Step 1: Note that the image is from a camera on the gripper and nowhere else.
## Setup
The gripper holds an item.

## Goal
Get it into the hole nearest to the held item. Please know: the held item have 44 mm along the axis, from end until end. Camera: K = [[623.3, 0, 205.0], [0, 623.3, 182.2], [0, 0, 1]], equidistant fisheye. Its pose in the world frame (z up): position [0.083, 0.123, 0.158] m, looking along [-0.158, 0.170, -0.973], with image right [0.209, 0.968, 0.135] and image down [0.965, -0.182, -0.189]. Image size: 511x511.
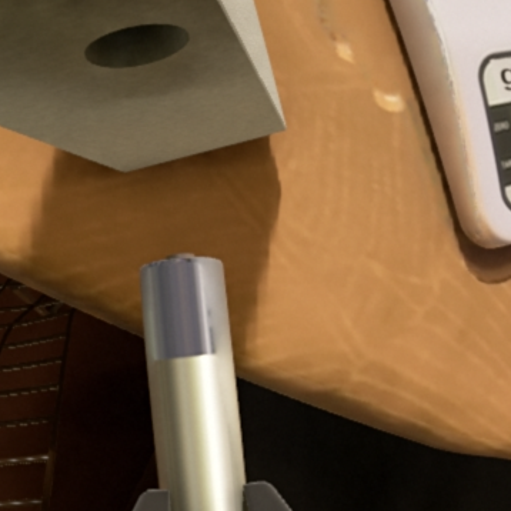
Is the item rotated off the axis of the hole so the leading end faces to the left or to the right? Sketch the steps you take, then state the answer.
Leading end at x=179, y=255
30 mm back along its center line: x=203, y=496
If it were straight, that would be at x=229, y=484
The difference has a component of 28.0 px to the left
At about 8.12 px/mm, that's 28.0 / 8.12 = 3.4 mm
Its rear end leans asin(3.4 / 30) = 7° that way, so its leading end points to the right
Final answer: right
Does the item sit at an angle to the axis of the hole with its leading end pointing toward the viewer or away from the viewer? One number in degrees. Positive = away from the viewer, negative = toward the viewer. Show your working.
If it were straight, the item would be seen about 87° from end-on
It's seen about 79° from end-on
Its rear end leans 87 - 79 = 8° toward the viewer, so its leading end points away from the viewer
Final answer: 8
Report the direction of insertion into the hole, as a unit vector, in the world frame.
[-1.00, 0.00, 0.00]
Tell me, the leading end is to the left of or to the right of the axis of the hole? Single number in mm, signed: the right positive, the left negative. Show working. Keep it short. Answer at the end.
Leading end at x=179, y=255, hole at x=137, y=46
Gap along the axis ≈ 28.1 mm
Pushed straight in, it lands at x=137, y=47
Its miss has a component of 0.1 px to the right
Scale that way ≈ 7.51 px/mm
Offset = 0.1 / 7.51 = 0.0 mm
Final answer: 0.0
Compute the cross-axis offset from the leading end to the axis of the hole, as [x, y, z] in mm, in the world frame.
[0.0, 0.0, 0.4]
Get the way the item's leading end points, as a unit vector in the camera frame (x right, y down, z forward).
[-0.10, -0.95, 0.29]
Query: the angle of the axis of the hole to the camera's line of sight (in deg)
67
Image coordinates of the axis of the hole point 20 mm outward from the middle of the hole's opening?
x=166, y=192
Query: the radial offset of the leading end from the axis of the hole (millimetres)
0.4
